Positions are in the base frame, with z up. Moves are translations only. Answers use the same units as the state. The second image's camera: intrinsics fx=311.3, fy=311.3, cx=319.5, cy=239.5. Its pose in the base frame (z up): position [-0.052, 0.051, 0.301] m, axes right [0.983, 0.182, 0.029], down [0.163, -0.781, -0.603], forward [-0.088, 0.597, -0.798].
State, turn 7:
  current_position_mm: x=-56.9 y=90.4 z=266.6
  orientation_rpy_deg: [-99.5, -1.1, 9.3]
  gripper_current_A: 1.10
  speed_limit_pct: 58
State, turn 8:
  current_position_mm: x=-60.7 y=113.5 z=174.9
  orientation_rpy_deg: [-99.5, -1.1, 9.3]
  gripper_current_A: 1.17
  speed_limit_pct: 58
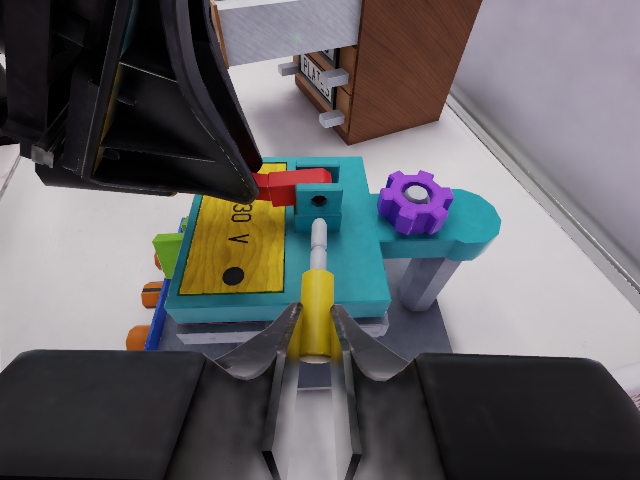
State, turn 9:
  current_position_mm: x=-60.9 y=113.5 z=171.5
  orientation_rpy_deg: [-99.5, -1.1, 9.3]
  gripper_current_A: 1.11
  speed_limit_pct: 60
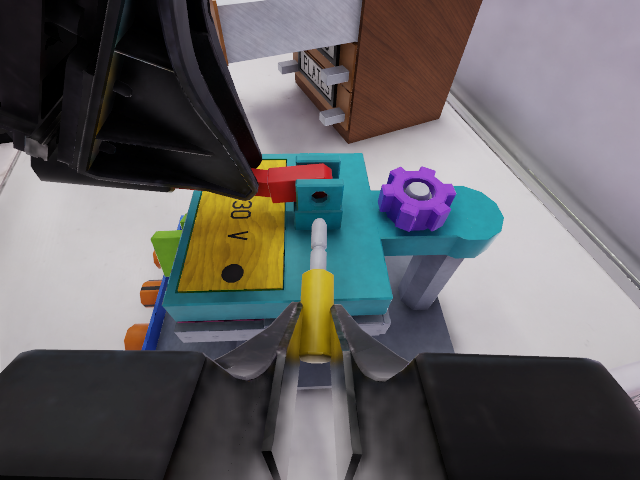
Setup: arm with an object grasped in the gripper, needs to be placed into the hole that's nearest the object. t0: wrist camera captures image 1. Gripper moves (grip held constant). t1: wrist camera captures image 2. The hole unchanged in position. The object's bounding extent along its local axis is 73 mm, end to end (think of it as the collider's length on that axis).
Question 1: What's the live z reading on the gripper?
171.5
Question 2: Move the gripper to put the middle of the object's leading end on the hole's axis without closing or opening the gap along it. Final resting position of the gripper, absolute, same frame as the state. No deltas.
x=-60.0 y=113.7 z=166.9
